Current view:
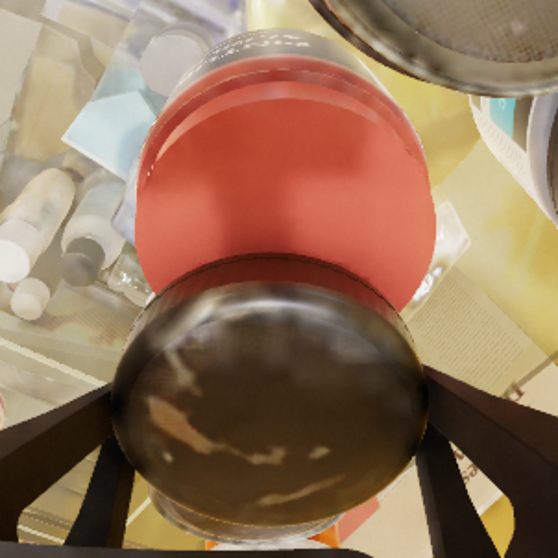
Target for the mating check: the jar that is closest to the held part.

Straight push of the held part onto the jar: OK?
No. Swing the held part's rear end 9 deg to the far side, pivoting on its leading end. Move the held part 4.3 mm right and 33.5 mm to the near side. Then guide it straight on.
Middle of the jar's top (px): (286, 246)
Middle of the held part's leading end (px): (269, 391)
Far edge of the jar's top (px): (287, 358)
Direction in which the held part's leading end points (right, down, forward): [0.05, -0.62, 0.78]
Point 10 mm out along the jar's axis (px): (288, 274)
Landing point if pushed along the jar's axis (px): (269, 366)
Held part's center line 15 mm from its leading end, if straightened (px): (269, 443)
